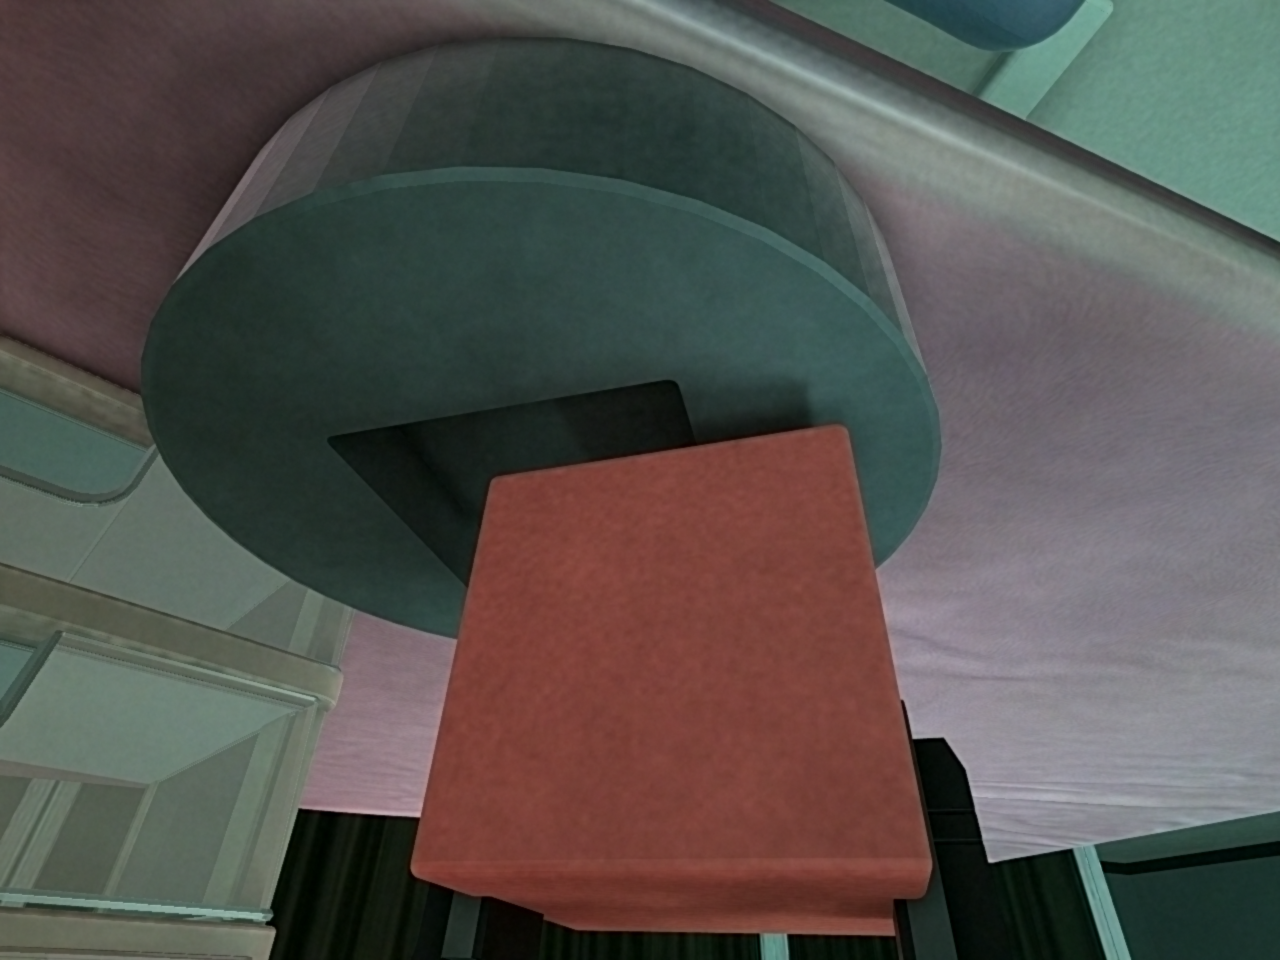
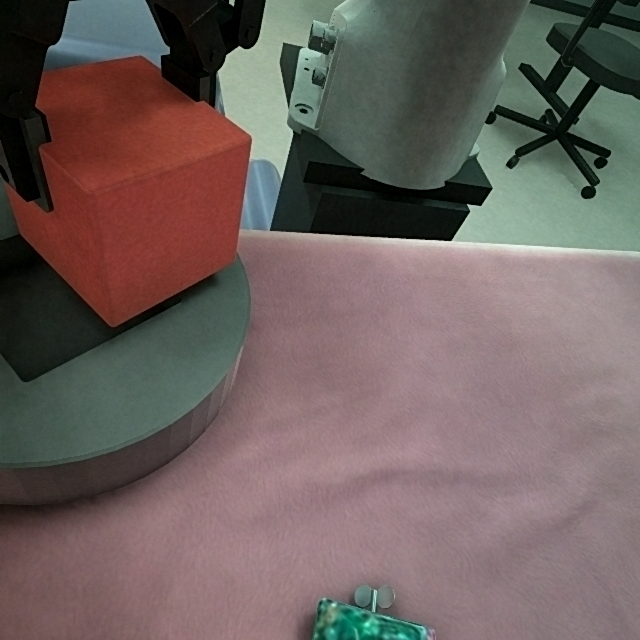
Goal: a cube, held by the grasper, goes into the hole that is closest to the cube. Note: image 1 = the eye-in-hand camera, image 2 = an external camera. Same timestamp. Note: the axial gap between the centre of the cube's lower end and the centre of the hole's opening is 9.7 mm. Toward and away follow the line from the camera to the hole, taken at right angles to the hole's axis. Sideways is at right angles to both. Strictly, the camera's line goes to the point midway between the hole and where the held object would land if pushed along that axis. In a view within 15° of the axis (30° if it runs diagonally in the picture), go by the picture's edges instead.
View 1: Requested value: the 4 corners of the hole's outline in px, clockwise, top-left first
[320, 437], [676, 377], [736, 574], [479, 600]
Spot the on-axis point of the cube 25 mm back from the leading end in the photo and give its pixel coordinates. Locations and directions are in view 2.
[129, 208]
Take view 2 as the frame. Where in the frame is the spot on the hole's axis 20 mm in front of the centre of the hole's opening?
[57, 252]
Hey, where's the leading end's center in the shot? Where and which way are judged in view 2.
[132, 249]
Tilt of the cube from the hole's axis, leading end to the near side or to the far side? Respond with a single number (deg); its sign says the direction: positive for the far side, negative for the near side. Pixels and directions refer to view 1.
2
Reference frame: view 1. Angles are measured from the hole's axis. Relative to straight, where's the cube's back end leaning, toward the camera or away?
It's leaning toward the camera.
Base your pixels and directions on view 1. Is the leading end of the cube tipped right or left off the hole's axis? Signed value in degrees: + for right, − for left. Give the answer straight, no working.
1
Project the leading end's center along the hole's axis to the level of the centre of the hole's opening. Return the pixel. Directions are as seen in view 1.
[694, 510]
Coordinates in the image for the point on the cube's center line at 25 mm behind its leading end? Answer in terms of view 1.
[696, 651]
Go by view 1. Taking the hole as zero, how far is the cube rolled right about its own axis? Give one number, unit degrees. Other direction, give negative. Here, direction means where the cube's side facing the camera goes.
-1
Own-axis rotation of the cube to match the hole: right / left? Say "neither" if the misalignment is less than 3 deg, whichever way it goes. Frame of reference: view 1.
neither
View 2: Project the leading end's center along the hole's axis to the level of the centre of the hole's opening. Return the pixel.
[133, 263]
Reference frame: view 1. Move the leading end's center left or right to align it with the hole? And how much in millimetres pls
Left, 32.5 mm
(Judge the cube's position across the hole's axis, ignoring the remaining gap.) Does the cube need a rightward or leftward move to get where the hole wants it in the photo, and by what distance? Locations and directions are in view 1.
Leftward, 32.5 mm
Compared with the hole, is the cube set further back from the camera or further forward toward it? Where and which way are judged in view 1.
Further forward
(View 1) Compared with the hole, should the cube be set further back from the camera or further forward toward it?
Further back
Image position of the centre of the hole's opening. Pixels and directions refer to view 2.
[63, 283]
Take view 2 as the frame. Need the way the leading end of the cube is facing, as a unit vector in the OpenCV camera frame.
[-0.23, 0.62, 0.75]
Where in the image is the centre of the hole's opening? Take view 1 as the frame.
[555, 514]
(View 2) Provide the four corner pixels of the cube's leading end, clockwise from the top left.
[18, 235], [147, 186], [236, 262], [113, 331]
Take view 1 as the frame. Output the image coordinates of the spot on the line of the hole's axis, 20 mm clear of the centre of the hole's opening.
[547, 590]
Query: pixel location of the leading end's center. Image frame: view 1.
[695, 546]
